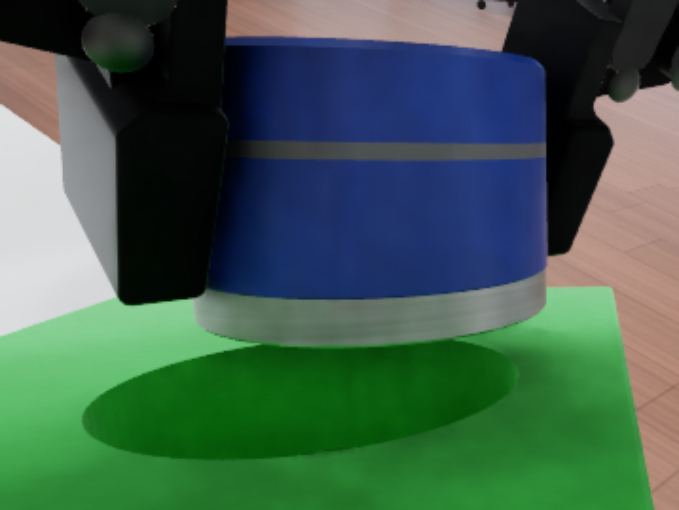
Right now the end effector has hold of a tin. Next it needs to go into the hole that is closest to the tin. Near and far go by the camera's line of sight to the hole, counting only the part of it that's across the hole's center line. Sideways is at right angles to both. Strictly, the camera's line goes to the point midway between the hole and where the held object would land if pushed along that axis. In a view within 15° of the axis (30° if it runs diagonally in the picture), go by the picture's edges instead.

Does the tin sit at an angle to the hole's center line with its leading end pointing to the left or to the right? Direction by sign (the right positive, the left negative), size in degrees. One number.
-1
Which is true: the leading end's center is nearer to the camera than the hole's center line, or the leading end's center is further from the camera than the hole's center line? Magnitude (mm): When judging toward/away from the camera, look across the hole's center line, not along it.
further, 2.9 mm
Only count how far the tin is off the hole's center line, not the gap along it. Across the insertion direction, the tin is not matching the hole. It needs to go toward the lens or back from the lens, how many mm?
Toward the lens, 2.9 mm.
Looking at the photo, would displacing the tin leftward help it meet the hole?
Yes
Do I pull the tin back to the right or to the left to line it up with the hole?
left
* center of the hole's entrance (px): [320, 382]
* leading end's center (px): [381, 305]
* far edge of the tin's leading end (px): [373, 277]
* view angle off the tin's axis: 78 deg
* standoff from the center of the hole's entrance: 7.6 mm
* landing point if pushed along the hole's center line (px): [386, 369]
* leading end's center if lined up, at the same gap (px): [313, 315]
